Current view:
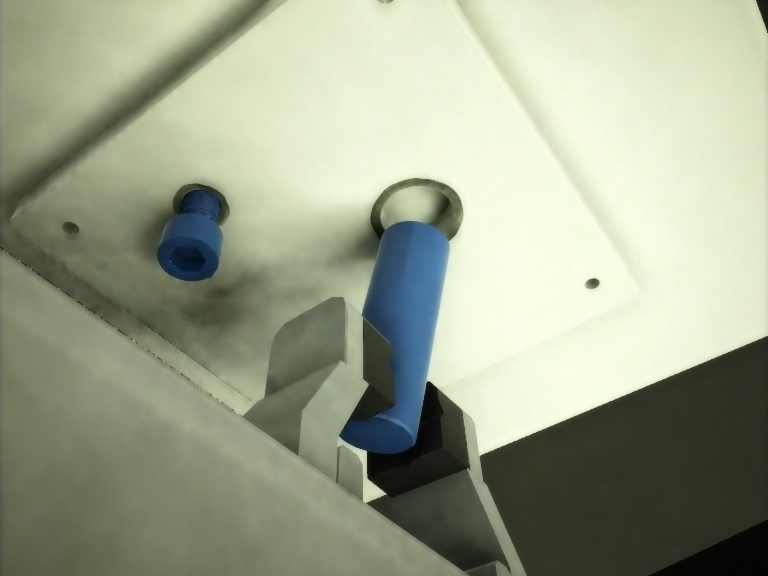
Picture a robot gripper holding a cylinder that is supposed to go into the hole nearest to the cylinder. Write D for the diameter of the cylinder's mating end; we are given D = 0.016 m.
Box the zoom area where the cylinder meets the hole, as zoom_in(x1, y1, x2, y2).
zoom_in(260, 170, 620, 530)
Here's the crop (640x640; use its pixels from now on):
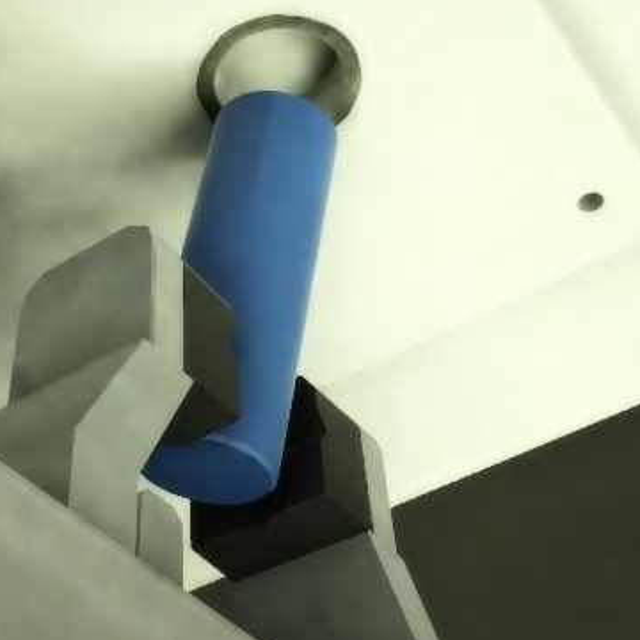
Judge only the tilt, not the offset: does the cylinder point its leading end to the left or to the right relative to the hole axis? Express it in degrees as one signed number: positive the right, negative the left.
13
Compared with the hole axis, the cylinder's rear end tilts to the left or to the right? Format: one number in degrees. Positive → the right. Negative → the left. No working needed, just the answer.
-13
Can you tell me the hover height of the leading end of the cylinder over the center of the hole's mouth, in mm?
5.7 mm
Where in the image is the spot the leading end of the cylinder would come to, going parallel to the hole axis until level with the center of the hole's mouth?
x=274, y=104
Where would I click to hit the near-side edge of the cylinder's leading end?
x=270, y=87
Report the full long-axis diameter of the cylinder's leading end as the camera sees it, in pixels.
124 px
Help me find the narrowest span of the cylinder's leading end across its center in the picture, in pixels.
82 px
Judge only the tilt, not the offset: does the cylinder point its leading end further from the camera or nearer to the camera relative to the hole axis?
Nearer
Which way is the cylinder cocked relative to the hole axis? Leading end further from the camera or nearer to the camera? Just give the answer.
Nearer
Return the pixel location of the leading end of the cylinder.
x=277, y=131
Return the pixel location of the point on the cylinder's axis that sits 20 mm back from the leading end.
x=250, y=254
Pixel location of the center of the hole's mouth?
x=279, y=83
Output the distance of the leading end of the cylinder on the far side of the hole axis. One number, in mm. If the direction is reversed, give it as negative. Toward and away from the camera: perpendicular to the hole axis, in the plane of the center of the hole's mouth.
3.4
